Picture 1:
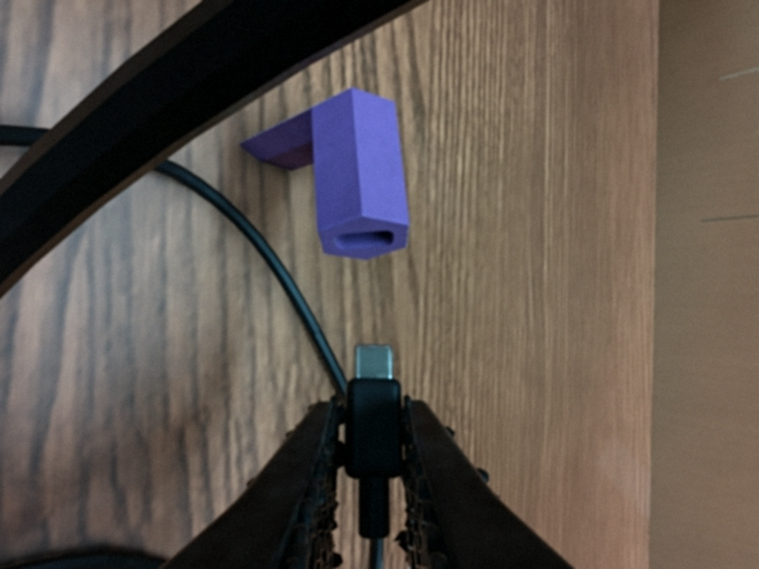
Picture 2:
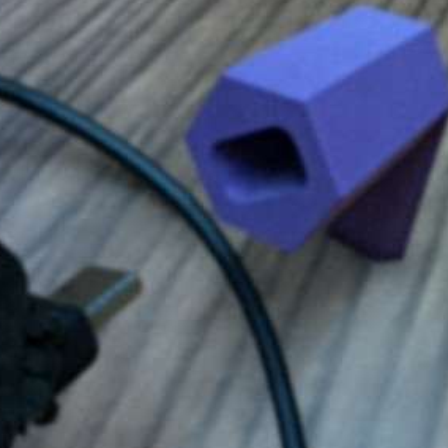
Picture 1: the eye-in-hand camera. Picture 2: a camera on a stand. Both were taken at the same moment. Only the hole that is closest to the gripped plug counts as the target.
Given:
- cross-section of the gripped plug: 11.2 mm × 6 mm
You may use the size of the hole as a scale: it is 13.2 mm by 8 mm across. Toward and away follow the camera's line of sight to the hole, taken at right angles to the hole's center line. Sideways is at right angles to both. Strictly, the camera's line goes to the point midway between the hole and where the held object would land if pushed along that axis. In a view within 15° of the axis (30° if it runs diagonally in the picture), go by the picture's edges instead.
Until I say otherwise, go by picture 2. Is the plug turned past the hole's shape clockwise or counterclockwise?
clockwise
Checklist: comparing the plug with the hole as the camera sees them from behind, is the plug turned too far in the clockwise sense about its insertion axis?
Yes
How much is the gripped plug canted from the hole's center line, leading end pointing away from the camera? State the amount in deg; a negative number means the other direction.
-4
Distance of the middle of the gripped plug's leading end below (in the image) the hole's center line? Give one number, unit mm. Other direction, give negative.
0.5
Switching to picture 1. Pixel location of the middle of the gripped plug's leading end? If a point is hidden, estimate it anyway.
(373, 344)
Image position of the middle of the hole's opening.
(364, 240)
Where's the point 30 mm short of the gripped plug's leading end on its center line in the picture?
(374, 501)
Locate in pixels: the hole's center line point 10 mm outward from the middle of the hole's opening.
(367, 281)
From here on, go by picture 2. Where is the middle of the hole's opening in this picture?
(257, 165)
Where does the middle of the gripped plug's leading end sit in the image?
(118, 275)
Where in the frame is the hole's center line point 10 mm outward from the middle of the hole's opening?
(203, 204)
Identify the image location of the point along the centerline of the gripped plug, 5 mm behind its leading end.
(81, 305)
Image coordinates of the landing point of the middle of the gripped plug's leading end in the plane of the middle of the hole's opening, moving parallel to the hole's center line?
(258, 169)
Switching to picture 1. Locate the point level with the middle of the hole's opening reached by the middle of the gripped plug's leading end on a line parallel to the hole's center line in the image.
(364, 241)
